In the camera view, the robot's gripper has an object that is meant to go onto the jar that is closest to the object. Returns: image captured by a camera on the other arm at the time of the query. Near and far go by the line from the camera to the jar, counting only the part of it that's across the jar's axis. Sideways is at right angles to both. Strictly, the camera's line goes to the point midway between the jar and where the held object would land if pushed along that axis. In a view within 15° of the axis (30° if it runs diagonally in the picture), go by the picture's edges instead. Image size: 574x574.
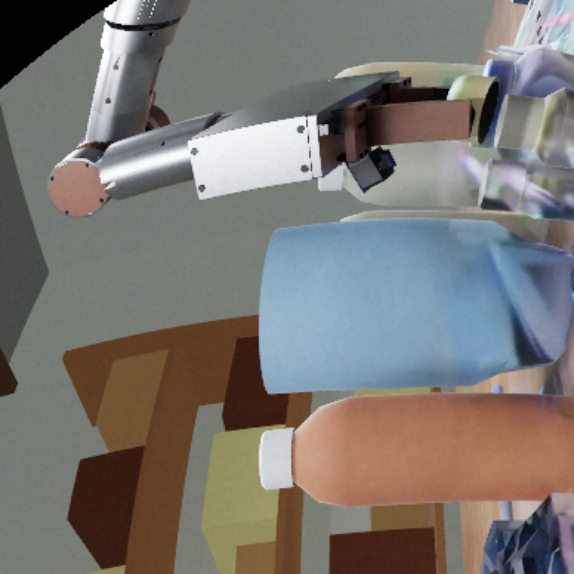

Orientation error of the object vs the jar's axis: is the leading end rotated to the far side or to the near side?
near side
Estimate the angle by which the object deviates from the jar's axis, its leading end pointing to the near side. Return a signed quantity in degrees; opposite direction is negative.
15
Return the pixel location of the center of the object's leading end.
(488, 110)
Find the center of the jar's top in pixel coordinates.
(500, 120)
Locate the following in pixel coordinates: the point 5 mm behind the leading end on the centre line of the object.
(480, 109)
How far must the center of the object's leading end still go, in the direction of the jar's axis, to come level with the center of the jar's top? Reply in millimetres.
7.3 mm
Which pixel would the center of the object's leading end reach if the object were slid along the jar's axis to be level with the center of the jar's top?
(500, 111)
